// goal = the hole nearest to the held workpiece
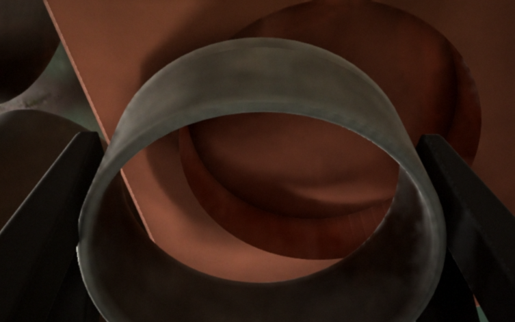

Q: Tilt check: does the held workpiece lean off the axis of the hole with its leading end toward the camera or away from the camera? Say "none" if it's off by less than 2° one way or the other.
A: none
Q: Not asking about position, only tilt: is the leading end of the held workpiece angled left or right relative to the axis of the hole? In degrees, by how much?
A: 0°
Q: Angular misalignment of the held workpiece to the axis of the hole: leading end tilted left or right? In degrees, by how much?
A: 0°
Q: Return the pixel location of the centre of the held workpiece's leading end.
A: (259, 178)
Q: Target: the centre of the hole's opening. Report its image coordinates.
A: (328, 147)
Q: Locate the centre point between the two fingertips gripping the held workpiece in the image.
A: (259, 153)
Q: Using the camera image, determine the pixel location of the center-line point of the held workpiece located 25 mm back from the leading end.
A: (261, 264)
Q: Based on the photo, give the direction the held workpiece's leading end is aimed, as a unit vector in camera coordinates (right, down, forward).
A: [0.00, -0.52, 0.85]
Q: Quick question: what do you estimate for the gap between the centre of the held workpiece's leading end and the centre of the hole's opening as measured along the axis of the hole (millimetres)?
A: 8.8 mm
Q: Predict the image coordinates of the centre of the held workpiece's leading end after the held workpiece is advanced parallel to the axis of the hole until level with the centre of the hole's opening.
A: (259, 154)
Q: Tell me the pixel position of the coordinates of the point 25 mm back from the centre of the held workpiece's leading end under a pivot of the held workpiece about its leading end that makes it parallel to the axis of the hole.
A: (262, 266)
